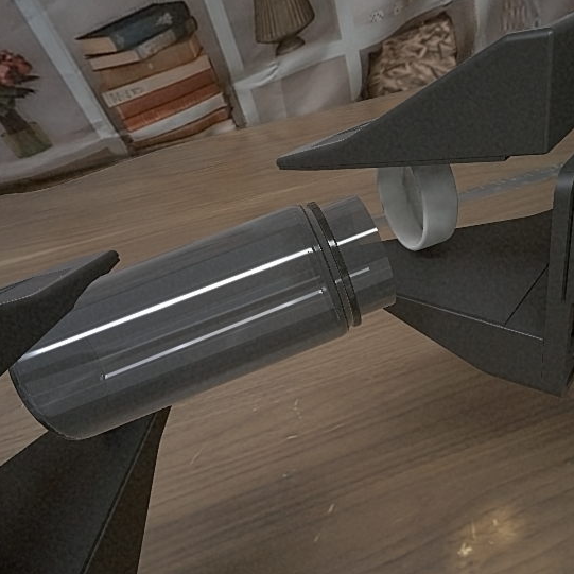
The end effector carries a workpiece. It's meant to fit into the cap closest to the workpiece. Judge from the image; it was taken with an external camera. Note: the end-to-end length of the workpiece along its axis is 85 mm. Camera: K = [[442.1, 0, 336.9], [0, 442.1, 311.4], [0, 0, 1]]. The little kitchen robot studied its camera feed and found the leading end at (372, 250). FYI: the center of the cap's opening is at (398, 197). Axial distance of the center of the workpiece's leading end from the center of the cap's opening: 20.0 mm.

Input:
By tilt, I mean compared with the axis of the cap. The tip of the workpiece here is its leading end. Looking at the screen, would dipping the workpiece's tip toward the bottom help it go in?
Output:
Yes
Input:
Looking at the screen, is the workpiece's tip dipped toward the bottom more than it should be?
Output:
No
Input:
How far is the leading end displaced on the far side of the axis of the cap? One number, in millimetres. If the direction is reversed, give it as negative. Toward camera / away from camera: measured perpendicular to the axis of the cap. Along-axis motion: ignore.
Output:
-22.9
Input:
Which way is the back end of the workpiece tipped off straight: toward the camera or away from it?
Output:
The back end is tipped away from the camera.
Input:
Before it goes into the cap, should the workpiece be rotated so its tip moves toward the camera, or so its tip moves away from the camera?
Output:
It should be rotated so its tip moves away from the camera.
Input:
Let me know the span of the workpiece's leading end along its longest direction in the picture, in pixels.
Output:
116
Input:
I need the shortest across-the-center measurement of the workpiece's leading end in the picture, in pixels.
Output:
22
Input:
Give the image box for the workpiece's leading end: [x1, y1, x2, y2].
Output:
[350, 194, 396, 303]
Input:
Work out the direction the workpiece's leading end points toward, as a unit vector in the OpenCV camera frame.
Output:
[0.93, -0.37, 0.07]
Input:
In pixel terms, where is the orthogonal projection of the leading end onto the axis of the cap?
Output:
(339, 216)
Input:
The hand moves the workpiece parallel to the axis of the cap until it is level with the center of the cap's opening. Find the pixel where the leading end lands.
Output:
(439, 226)
